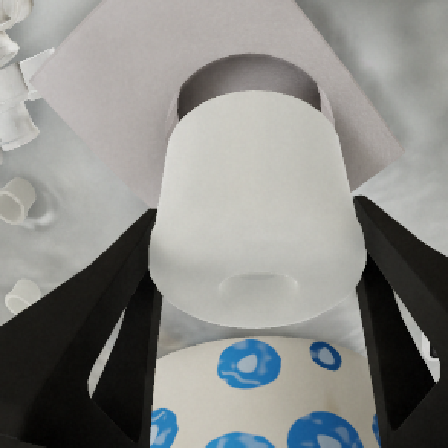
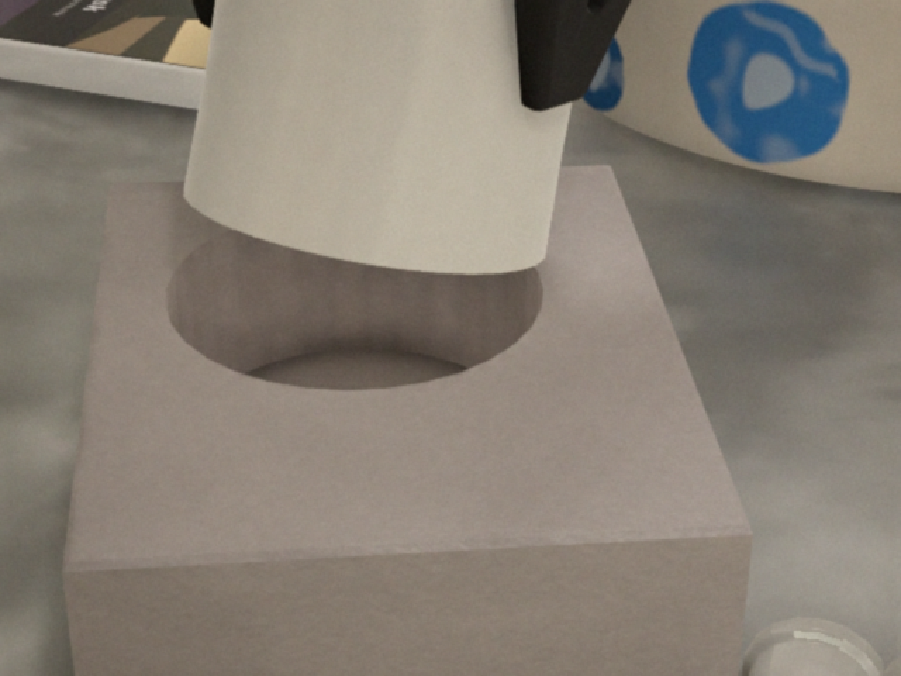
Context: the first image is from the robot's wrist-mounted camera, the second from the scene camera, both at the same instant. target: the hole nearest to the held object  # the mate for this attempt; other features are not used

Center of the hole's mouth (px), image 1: [250, 138]
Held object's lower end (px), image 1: [254, 162]
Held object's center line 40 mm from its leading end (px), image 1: [257, 267]
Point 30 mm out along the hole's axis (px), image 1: [251, 178]
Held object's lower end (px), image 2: [365, 220]
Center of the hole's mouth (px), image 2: [354, 289]
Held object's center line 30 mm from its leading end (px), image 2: [398, 31]
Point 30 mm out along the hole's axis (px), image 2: [350, 114]
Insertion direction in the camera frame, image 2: [-0.01, 0.86, 0.51]
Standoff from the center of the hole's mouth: 9.7 mm
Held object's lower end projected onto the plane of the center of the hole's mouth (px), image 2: [366, 275]
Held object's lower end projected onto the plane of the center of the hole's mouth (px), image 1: [253, 150]
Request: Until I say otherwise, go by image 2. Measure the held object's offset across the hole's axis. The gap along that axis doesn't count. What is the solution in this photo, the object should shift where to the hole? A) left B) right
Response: A
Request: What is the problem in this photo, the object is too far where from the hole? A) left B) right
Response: B
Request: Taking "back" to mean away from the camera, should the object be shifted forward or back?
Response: forward
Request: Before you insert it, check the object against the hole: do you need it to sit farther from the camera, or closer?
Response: Closer
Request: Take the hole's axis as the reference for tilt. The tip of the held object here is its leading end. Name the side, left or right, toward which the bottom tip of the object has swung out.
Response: left
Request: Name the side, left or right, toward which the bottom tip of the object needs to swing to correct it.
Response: right
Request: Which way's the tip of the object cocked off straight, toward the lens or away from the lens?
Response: Toward
